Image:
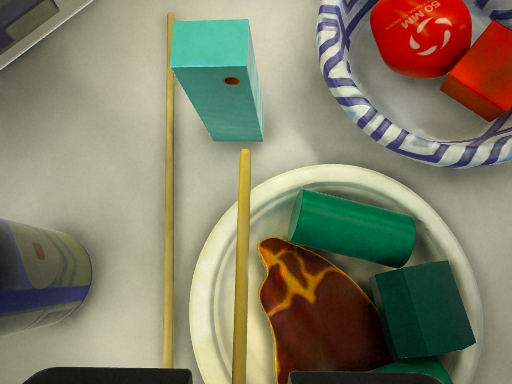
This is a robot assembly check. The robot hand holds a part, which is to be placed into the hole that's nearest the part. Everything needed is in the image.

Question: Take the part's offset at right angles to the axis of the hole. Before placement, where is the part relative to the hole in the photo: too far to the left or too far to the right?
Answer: It's too far to the right.

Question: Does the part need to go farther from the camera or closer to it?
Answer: Closer to the camera, by 2.1 mm.
